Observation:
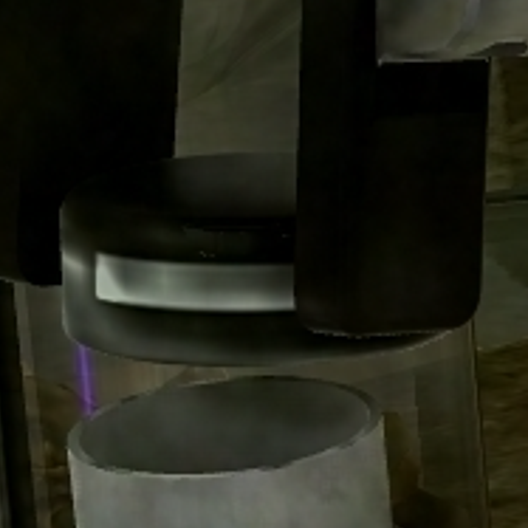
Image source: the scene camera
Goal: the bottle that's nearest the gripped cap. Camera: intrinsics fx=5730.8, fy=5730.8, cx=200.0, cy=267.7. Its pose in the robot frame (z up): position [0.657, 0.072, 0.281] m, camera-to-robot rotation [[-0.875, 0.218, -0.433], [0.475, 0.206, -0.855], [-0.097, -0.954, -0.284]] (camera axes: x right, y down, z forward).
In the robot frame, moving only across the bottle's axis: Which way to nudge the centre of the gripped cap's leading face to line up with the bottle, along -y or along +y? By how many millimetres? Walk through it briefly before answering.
Move right ≈ -4.7 mm, along [-0.89, 0.46, 0.00]
Move farther from the camera ≈ -10.3 mm, along [-0.46, -0.89, 0.00]
y: -4.7 × 0.46 + -10.3 × -0.89 = 7.0 mm
So: +y, 7.0 mm
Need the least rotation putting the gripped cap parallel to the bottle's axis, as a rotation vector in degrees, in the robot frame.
[-2, 6, 0]
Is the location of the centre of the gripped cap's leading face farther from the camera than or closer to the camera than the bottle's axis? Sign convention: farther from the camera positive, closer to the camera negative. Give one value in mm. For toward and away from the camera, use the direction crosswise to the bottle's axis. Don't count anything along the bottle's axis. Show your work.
Lower end at (261, 325), bottle at (224, 425)
Gap along the axis ≈ 6.9 mm
Pushed straight on, it lands at (267, 389)
Its miss has a component of 31.6 px farther from the camera
Scale that way ≈ 3.06 px/mm
Offset = 31.6 / 3.06 = 10.3 mm
So: 10.3
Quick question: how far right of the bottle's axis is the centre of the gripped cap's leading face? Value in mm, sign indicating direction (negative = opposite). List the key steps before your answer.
Lower end at (261, 325), bottle at (224, 425)
Gap along the axis ≈ 6.9 mm
Pushed straight on, it lands at (267, 389)
Its miss has a component of 46.7 px right
Scale that way ≈ 9.93 px/mm
Offset = 46.7 / 9.93 = 4.7 mm
So: 4.7
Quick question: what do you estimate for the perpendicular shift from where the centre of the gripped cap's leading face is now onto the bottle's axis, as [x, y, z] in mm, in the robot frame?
[8.9, 7.1, 0.0]
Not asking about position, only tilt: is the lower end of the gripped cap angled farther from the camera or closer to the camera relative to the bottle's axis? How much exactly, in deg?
closer, 5°
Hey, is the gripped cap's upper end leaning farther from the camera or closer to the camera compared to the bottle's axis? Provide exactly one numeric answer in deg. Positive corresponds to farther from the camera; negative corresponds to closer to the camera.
5
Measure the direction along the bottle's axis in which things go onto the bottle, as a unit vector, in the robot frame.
[0.00, 0.00, -1.00]
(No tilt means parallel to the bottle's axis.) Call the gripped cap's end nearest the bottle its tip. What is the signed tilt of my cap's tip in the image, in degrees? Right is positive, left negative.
-4°
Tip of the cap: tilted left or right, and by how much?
Left by 4°
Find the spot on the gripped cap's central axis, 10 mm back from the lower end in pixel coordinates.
(259, 228)
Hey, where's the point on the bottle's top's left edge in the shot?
(65, 441)
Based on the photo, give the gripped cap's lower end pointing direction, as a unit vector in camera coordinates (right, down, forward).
[0.03, 0.98, 0.20]
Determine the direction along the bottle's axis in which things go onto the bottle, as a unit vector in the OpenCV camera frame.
[0.10, 0.95, 0.28]
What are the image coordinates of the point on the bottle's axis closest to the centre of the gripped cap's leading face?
(218, 360)
